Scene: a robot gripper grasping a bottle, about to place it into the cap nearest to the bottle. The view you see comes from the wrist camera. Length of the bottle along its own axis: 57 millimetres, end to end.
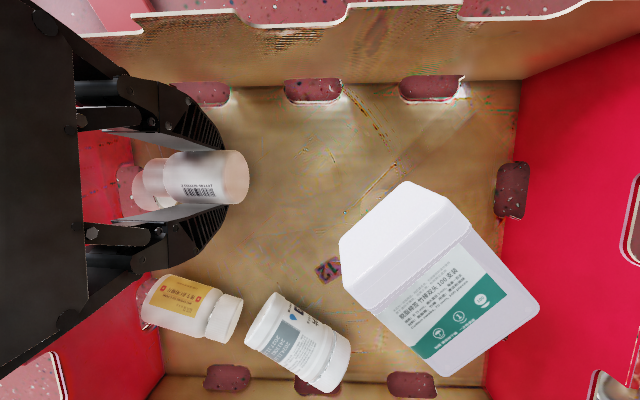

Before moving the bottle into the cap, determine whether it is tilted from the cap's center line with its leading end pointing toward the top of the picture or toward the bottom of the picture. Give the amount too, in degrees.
0°
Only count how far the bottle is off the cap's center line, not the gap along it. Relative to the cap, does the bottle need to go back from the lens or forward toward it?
Back from the lens, 12 mm.
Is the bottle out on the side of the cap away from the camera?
No
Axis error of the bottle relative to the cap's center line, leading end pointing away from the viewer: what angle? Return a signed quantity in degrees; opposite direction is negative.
8
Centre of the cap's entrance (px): (167, 189)
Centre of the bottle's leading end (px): (159, 177)
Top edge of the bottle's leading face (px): (158, 158)
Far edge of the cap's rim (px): (179, 189)
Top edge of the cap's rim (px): (166, 171)
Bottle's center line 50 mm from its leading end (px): (227, 177)
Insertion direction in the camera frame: [-1.00, 0.01, 0.06]
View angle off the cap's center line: 56°
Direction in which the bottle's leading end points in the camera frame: [-0.98, -0.01, 0.20]
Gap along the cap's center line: 3 mm
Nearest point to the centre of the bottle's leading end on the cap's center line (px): (171, 189)
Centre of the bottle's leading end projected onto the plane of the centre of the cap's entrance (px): (155, 178)
